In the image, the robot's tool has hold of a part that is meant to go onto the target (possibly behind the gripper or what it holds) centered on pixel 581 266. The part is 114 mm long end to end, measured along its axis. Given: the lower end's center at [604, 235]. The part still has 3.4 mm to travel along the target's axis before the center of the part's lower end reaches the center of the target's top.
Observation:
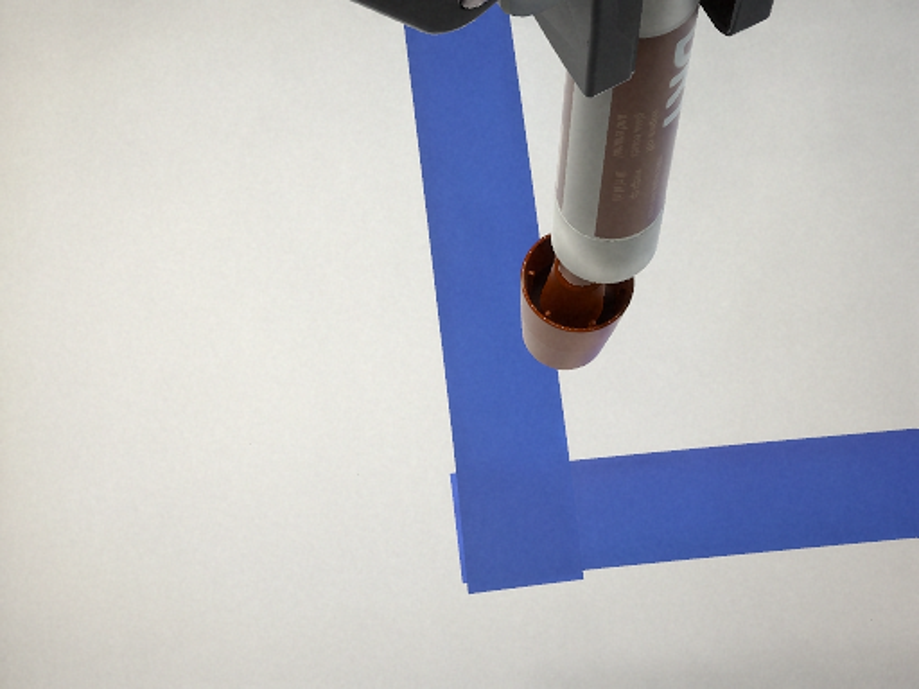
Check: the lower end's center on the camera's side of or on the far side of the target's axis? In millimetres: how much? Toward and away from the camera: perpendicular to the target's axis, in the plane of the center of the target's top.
5.0 mm to the far side
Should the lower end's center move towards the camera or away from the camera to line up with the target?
Towards
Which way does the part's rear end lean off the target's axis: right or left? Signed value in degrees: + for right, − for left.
-3
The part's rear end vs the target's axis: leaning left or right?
Left
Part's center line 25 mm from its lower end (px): [613, 167]
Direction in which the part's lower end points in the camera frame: [-0.01, 0.39, 0.92]
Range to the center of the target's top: 43.8 cm
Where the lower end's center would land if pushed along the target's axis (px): [602, 243]
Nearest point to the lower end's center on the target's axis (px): [583, 258]
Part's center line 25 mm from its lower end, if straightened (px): [623, 168]
